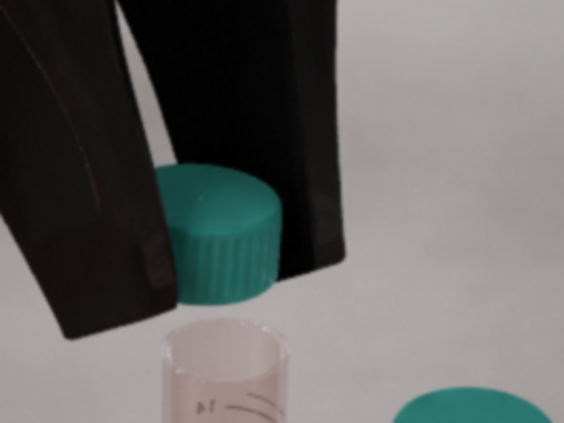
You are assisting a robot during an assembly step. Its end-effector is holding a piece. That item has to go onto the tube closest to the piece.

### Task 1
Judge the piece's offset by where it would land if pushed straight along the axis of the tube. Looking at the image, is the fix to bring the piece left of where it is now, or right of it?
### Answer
The fix is to bring it right.

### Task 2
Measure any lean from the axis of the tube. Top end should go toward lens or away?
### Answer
toward

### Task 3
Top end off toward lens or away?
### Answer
away

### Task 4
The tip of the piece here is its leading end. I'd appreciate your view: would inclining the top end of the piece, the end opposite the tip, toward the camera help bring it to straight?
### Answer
Yes

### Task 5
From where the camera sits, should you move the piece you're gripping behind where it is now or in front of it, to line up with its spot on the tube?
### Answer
In front

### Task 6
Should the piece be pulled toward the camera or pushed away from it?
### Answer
pulled

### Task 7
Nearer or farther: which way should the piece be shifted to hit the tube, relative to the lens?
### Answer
Nearer

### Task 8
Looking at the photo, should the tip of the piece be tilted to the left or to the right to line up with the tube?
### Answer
To the right.
